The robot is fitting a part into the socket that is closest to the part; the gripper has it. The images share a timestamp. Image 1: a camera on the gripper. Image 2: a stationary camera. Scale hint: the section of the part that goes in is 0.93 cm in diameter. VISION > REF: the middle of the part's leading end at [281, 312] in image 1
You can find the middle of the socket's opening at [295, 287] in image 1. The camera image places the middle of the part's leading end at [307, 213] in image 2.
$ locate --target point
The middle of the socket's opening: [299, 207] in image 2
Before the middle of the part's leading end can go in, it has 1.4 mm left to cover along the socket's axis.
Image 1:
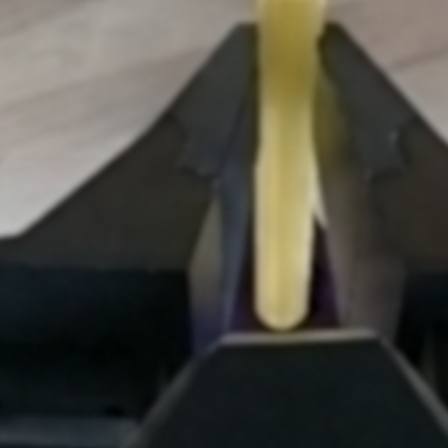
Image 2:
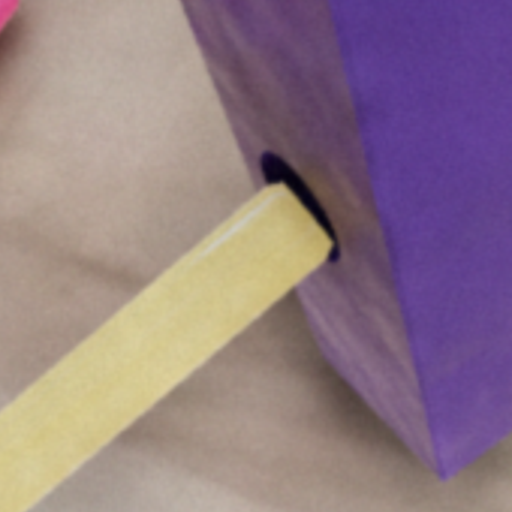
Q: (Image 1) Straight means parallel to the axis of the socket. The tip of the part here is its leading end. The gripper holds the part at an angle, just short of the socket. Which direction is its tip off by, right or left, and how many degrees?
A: Right, 3 degrees
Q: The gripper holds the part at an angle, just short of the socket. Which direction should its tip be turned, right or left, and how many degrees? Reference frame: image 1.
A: Left, 3 degrees
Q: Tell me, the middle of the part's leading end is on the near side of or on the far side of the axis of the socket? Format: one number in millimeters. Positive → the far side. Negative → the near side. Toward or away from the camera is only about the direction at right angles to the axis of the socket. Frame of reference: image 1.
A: -6.2
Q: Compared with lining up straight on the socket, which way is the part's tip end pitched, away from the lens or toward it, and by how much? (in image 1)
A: Toward the lens, 15°
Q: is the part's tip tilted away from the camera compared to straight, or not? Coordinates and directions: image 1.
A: no
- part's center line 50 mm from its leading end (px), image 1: [287, 131]
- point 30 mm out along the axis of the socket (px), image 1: [303, 222]
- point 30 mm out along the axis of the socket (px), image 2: [62, 373]
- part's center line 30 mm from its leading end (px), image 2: [81, 403]
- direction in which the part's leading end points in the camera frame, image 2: [0.76, -0.63, -0.17]
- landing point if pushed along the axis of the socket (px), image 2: [319, 205]
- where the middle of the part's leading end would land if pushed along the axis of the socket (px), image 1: [281, 314]
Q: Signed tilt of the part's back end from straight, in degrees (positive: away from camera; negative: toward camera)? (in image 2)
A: +14°
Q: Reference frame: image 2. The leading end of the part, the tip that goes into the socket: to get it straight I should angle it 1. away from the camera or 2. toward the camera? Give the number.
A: 1
